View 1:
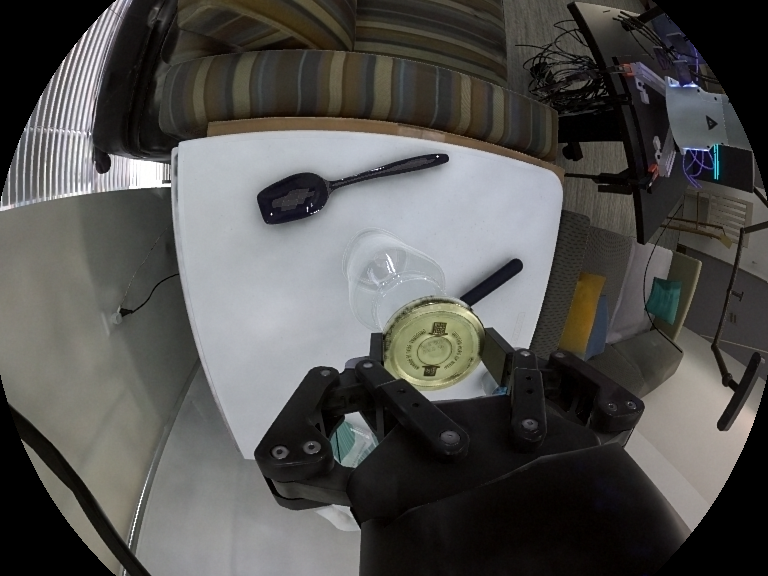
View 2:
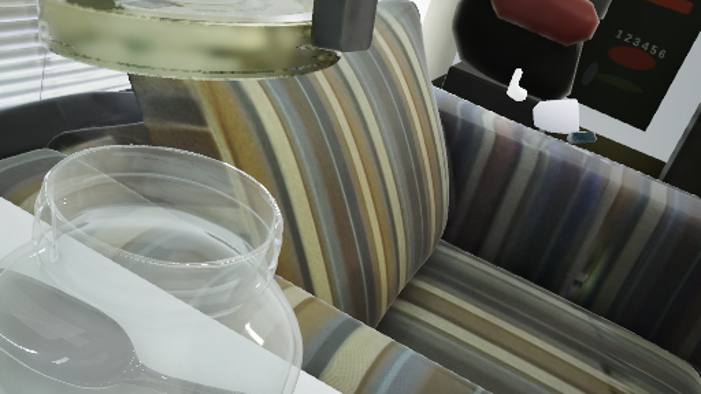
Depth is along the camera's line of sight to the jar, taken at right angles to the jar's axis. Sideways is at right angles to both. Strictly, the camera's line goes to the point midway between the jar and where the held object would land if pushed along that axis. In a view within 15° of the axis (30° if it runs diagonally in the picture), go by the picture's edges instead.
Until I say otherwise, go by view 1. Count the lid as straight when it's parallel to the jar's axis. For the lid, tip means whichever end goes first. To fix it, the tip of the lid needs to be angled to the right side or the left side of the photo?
It needs to be angled to the left side.
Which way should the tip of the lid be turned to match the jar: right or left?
Left
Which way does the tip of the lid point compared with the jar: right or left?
Right
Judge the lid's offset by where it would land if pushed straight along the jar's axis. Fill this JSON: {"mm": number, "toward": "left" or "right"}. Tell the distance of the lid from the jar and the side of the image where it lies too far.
{"mm": 0.7, "toward": "left"}
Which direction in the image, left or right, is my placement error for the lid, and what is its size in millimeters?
Left, 0.7 mm
